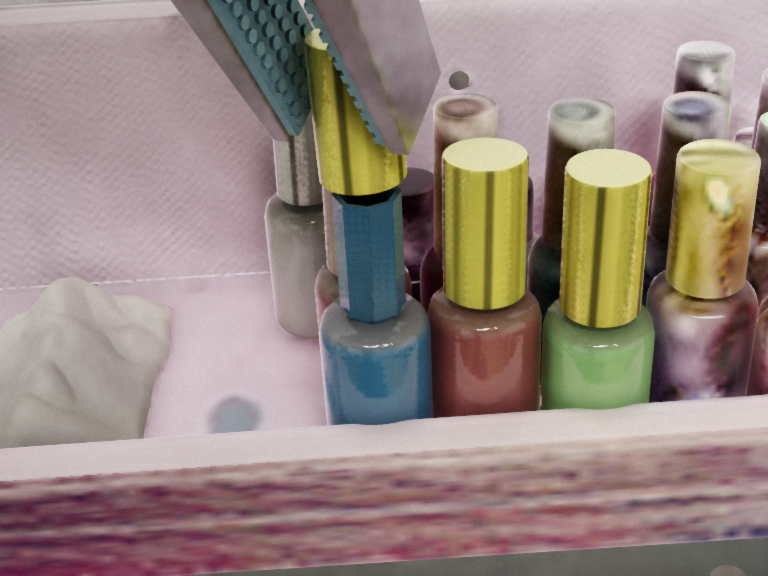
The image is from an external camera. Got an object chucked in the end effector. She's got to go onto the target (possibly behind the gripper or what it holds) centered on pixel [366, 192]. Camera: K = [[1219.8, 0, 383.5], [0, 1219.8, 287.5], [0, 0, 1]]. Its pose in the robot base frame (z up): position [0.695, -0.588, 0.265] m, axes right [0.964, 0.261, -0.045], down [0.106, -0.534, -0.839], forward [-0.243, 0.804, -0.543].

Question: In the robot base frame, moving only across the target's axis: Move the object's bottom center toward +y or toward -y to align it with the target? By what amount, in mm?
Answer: -y, 4 mm
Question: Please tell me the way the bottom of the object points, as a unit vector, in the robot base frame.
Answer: [0.05, -0.04, -1.00]
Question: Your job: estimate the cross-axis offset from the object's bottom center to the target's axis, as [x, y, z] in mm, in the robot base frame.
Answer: [1.7, -3.8, 0.0]
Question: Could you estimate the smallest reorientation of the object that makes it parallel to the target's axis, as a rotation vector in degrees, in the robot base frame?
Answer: [2, 3, 0]
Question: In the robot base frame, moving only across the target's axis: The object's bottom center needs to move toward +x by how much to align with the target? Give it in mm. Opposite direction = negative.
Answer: 2
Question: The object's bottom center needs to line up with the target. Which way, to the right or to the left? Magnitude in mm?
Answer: Right, 1 mm
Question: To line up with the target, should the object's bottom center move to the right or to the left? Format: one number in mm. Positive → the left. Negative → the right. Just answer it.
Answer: -1
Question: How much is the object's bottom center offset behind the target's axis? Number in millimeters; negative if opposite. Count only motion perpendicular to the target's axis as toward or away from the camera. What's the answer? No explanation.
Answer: 4
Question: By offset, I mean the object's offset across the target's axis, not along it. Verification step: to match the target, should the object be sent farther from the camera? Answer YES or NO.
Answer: NO
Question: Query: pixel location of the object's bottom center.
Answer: (363, 176)
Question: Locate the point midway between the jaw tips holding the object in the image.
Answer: (351, 96)
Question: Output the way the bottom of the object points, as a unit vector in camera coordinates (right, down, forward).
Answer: [0.08, 0.86, 0.50]
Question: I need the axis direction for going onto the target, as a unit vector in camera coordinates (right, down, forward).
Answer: [0.04, 0.84, 0.54]
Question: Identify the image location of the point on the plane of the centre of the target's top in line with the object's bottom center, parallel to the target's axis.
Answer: (363, 184)
